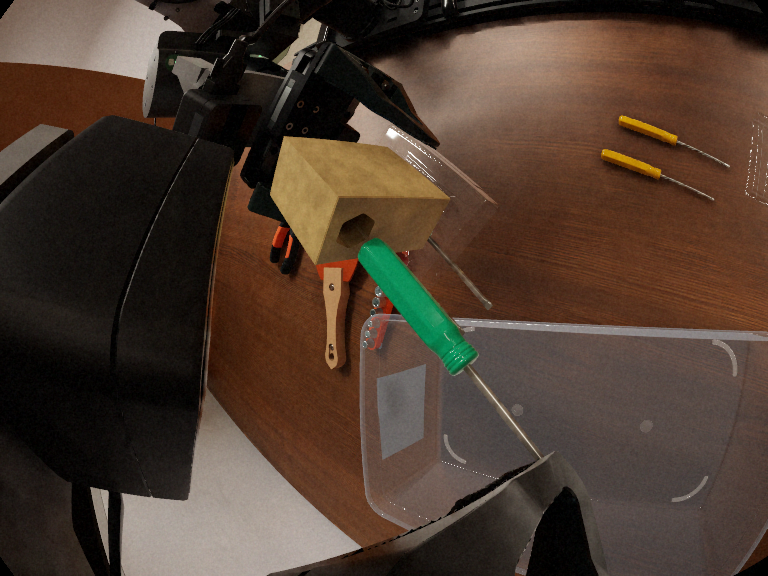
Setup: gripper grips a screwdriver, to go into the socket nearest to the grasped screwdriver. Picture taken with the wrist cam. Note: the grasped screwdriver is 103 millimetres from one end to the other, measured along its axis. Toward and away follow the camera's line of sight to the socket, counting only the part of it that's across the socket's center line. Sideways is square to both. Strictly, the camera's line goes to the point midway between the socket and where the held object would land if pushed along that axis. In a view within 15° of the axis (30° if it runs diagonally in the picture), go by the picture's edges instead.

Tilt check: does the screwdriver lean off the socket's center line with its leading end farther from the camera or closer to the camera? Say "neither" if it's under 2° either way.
neither
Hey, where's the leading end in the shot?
(368, 247)
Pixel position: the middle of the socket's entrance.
(355, 231)
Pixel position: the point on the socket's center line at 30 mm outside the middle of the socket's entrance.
(405, 290)
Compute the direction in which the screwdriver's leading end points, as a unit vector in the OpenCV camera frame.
[-0.56, -0.71, 0.44]
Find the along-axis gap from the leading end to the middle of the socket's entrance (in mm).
7.6
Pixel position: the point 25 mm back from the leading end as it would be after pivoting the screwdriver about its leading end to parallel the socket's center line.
(411, 298)
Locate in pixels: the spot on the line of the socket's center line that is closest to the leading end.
(367, 244)
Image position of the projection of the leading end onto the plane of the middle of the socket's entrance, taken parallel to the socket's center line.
(357, 233)
